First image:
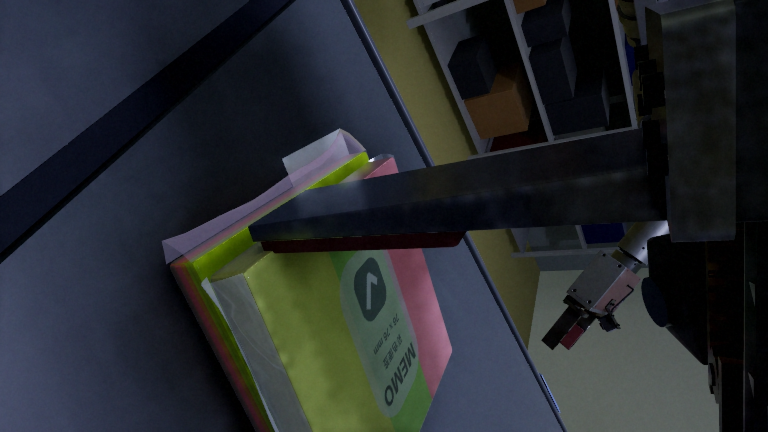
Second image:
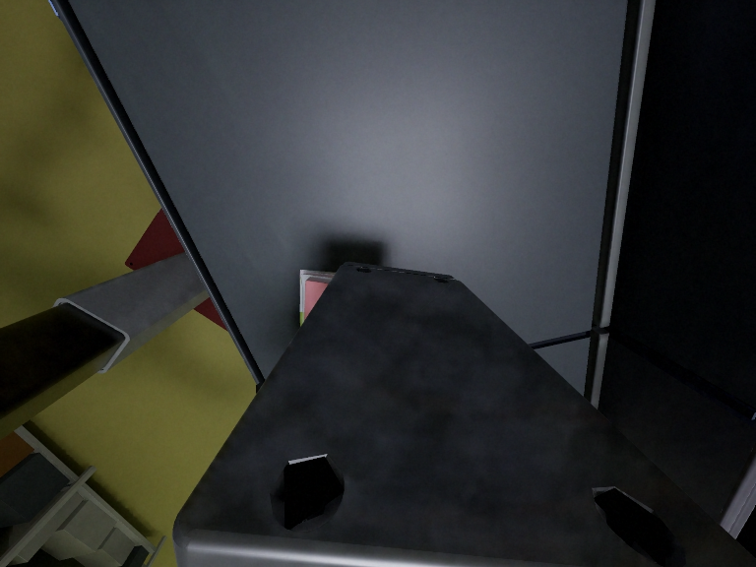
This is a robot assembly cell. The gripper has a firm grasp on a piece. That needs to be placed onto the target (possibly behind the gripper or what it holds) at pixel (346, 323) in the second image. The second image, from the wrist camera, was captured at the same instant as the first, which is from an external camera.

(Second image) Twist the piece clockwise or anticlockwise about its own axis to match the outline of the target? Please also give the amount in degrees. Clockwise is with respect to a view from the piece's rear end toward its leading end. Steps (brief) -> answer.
Across its leading end, its midline runs from [300, 318] to [408, 333]
Matched to the target, that would run from [300, 319] to [408, 332]
So it's rolled about 2° clockwise
=> anticlockwise, 2°
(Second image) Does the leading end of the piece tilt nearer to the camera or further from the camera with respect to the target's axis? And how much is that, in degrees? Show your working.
If it were straight, the piece would be seen about 31° from end-on
It's seen about 31° from end-on
Its rear end leans 31 - 31 = 0°
=> 0°
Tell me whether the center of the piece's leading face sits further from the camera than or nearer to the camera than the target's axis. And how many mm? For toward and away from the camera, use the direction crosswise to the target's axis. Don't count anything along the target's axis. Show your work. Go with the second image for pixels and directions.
The second image: leading end at [354, 325], target at [346, 323]
The first image: leading end at [354, 327], target at [345, 306]
Let g be the gap along the axis, d the offset away from the second image's camera, and s the offset to the right in the second image
s ≈ 6.6 mm
In the second image it looks 0.8 mm out along the axis: 0.52 g + 0.86 d - 0.03 s = 0.8
In the first image it looks 2.7 mm out along the axis: 0.78 g - 0.35 d - 0.52 s = 2.7
Solving: g = 6.6 mm, d = -2.8 mm
=> nearer, 2.8 mm
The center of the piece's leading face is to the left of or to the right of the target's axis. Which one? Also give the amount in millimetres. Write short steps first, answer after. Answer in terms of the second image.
Leading end at [354, 325], target at [346, 323]
Gap along the axis ≈ 6.5 mm
Pushed straight on, it lands at [354, 321]
Its miss has a component of 7.8 px to the right
Scale that way ≈ 1.18 px/mm
Offset = 7.8 / 1.18 = 6.6 mm
=> right, 6.6 mm
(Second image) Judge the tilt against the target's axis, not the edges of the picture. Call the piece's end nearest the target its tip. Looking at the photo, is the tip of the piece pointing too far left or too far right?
It's pointing too far right.
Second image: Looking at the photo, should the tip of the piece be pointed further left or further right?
It should be pointed further left.
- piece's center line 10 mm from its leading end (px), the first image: [384, 326]
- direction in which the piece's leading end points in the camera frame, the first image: [-0.88, 0.13, 0.46]
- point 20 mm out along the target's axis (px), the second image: [344, 337]
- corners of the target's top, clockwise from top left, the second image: [298, 276], [398, 284], [386, 363], [299, 359]
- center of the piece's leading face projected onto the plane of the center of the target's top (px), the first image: [336, 326]
